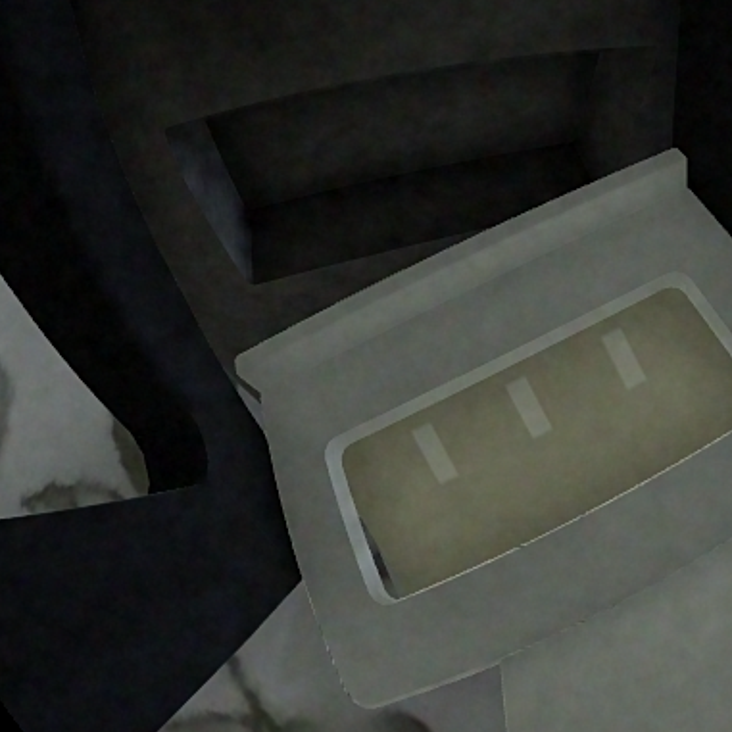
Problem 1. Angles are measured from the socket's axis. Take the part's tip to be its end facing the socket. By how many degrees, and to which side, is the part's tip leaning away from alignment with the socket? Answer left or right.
4.1 degrees, left

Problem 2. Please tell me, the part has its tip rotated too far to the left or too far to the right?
Too far to the left.

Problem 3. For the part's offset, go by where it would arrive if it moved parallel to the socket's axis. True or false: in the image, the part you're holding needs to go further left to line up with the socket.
True

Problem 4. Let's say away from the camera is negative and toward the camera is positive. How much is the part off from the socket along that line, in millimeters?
-6 mm

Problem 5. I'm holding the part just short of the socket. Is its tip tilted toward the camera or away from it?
Away from the camera.

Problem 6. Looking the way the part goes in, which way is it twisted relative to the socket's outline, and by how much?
Counterclockwise, 14.2°

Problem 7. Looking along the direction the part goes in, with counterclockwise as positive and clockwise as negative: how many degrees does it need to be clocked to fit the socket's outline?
-14.2°

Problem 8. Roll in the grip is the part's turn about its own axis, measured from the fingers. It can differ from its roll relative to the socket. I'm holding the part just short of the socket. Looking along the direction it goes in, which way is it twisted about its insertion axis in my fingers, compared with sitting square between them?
Counterclockwise

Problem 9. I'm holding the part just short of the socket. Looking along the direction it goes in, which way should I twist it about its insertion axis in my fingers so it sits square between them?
Clockwise
